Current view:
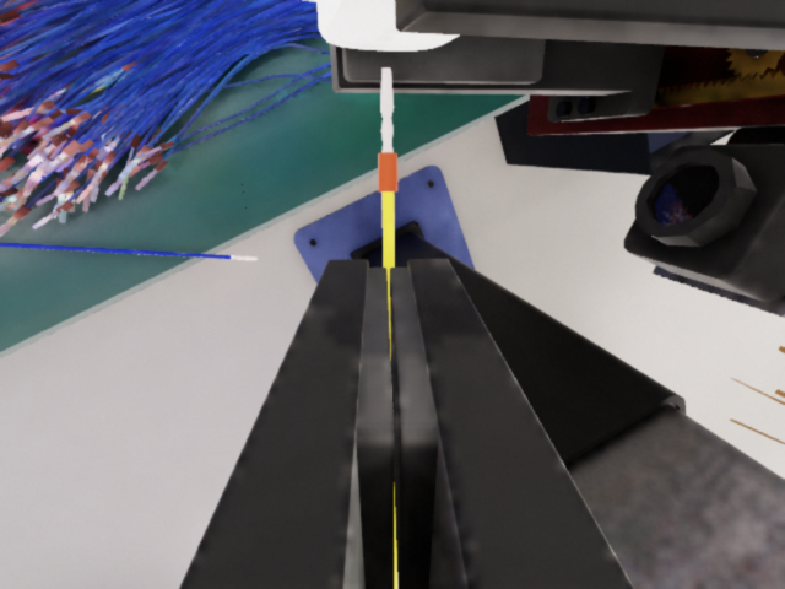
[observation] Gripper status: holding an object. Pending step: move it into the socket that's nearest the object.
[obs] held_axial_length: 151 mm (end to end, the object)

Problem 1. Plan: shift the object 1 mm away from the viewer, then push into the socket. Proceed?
No. That move goes the wrong way. Swing the object's back end 8.8° away from the viewer, pivoting on its leading end. Move the object 1 mm toward the viewer. Then push it straight in.
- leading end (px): (386, 69)
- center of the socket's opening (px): (386, 41)
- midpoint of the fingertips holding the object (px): (388, 335)
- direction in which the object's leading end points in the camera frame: [-0.01, -0.98, -0.22]
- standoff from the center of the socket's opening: 3 mm
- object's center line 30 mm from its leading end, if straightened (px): (389, 262)
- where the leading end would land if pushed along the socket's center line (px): (386, 42)
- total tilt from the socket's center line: 8.8°
